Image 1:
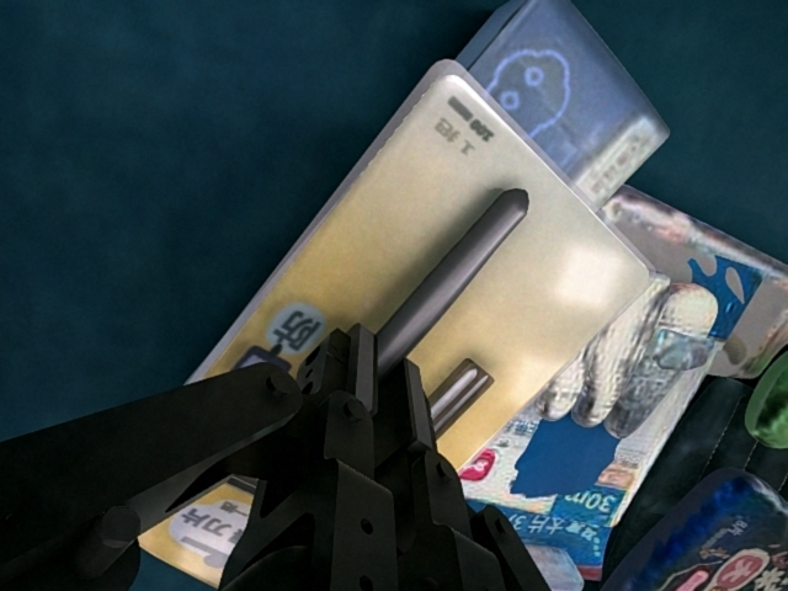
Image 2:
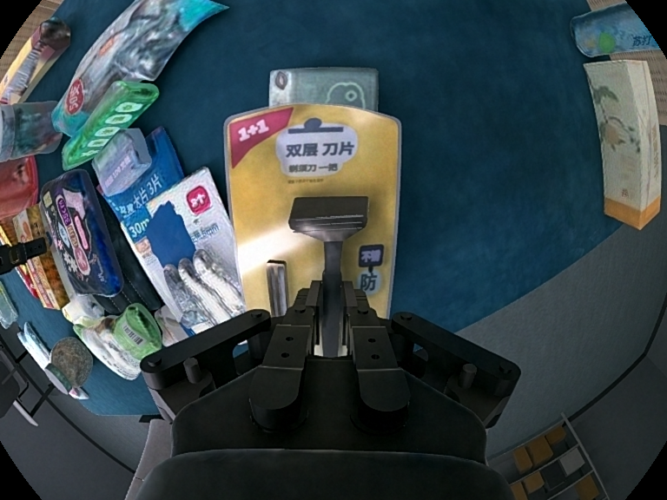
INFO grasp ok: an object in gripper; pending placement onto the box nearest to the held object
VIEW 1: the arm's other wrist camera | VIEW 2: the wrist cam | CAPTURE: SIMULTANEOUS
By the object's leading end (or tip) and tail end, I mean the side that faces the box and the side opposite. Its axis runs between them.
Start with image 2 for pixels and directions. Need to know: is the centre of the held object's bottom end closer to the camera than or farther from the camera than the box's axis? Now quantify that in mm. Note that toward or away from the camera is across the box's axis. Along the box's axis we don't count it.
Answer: 8.5 mm closer
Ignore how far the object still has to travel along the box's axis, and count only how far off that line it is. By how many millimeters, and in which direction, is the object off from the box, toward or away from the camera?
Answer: 8.5 mm toward the camera
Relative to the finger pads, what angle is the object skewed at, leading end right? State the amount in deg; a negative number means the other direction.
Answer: 0
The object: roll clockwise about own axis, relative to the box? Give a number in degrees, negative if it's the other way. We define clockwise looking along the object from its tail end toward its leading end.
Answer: -2
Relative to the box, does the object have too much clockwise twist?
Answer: No.
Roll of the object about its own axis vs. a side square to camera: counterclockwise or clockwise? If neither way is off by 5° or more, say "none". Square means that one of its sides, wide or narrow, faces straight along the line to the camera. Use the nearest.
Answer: counterclockwise
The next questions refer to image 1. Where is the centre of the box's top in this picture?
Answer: [367, 329]
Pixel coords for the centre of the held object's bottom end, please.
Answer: [361, 399]
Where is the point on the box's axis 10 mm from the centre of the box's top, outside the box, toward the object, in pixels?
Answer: [369, 340]
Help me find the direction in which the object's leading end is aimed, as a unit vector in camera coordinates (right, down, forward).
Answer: [-0.13, -0.35, 0.93]
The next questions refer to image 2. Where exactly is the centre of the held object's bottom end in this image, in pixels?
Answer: [315, 269]
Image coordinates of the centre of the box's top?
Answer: [318, 254]
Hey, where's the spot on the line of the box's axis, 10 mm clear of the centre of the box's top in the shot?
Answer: [317, 259]
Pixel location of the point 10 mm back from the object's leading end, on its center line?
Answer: [314, 276]
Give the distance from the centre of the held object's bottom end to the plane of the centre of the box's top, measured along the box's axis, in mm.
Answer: 42.1
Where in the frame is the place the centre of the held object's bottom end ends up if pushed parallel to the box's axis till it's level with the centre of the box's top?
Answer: [318, 243]
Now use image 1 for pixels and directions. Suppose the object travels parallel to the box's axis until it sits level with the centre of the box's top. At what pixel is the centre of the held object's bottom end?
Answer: [354, 344]
